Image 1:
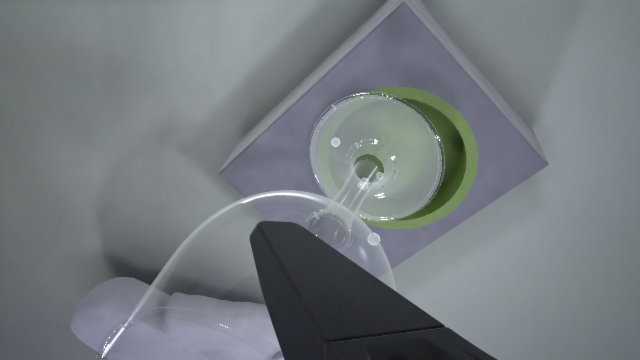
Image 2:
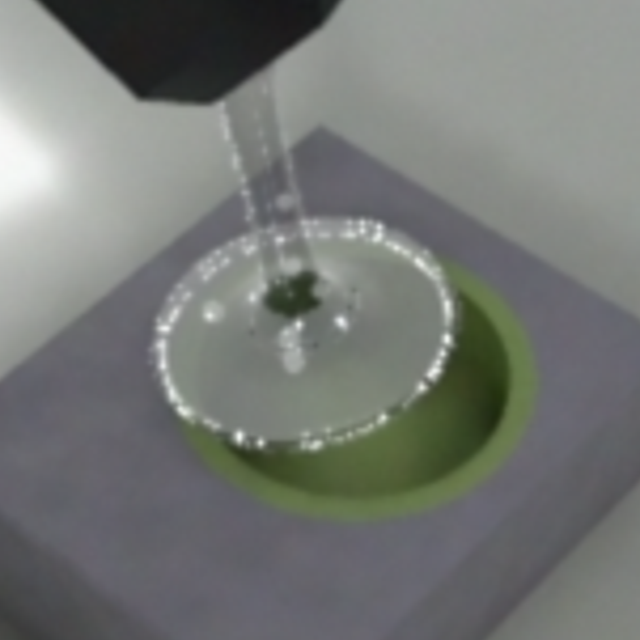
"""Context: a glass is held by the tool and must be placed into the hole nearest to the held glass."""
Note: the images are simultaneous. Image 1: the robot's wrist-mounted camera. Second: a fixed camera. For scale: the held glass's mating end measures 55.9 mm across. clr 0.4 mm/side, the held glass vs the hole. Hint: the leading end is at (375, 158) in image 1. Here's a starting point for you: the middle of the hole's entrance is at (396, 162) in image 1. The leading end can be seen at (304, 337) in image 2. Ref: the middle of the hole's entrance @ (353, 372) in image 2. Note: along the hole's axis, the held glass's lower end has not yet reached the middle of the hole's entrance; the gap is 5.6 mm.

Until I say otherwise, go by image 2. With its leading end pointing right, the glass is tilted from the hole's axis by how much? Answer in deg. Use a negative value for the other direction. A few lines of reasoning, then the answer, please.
Leading end at (304, 337)
50 mm back along its center line: (254, 118)
If it were straight, that would be at (303, 129)
The difference has a component of 49.9 px left
At about 6.28 px/mm, that's 49.9 / 6.28 = 7.9 mm
Its rear end leans asin(7.9 / 50) = 9° that way, so its leading end points right
=> +9
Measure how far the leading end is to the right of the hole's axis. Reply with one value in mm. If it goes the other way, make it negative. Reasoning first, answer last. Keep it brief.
Leading end at (304, 337), hole at (353, 372)
Gap along the axis ≈ 5.6 mm
Pushed straight in, it lands at (305, 358)
Its miss has a component of 49.0 px left
Scale that way ≈ 5.54 px/mm
Offset = 49.0 / 5.54 = 8.8 mm
=> -8.8
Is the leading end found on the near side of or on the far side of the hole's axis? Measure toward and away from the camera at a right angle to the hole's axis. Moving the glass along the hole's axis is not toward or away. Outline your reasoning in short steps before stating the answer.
Image 2: leading end at (304, 337), hole at (353, 372)
Image 1: leading end at (375, 158), hole at (396, 162)
Let g be the gap along the axis, d the offset away from image 2's camera, and s the offset to the right in image 2
s ≈ -8.8 mm
In image 2 it looks 6.0 mm out along the axis: 0.65 g + 0.76 d + 0.01 s = 6.0
In image 1 it looks -0.9 mm out along the axis: 0.45 g - 0.89 d + 0.06 s = -0.9
Solving: g = 5.6 mm, d = 3.2 mm
=> far side
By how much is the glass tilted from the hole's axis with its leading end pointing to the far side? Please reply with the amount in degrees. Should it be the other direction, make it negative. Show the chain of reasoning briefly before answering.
Leading end at (304, 337)
50 mm back along its center line: (254, 118)
If it were straight, that would be at (303, 129)
The difference has a component of 14.2 px to the far side
At about 4.37 px/mm, that's 14.2 / 4.37 = 3.2 mm
Its rear end leans asin(3.2 / 50) = 4° that way, so its leading end points to the near side
=> -4
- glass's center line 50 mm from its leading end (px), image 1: (341, 212)
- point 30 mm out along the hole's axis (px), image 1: (393, 198)
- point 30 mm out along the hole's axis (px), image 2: (356, 256)
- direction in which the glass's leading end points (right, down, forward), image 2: [0.14, 0.63, 0.76]
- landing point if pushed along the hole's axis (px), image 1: (375, 152)
